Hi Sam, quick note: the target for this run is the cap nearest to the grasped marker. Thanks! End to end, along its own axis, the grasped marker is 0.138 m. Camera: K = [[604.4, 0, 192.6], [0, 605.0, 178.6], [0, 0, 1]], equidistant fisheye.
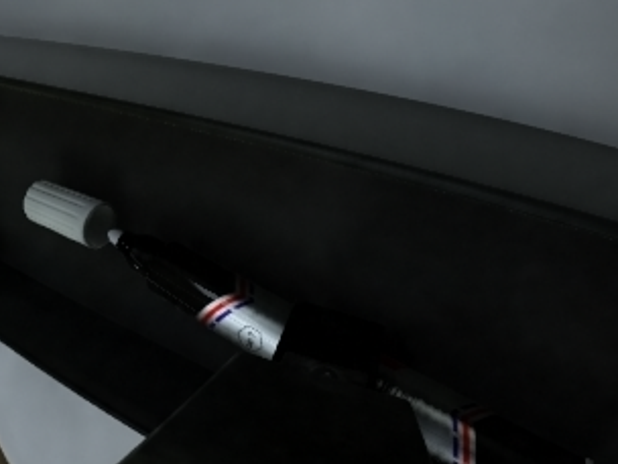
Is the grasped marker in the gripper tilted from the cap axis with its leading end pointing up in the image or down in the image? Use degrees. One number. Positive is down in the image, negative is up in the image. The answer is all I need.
-8
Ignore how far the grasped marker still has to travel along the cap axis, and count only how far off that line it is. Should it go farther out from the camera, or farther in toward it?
Farther in toward the camera, 1.6 mm.
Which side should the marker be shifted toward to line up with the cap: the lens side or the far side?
the lens side
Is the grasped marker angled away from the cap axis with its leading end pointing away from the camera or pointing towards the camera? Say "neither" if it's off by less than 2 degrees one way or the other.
Towards
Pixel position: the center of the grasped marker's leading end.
(109, 232)
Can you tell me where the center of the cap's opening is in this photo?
(101, 225)
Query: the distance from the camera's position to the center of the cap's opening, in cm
17.1 cm
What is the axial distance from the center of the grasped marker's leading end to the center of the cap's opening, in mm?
2.3 mm
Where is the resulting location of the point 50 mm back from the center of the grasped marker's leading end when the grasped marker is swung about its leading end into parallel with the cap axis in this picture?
(261, 291)
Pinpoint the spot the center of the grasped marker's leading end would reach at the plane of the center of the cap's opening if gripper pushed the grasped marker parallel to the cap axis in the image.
(103, 229)
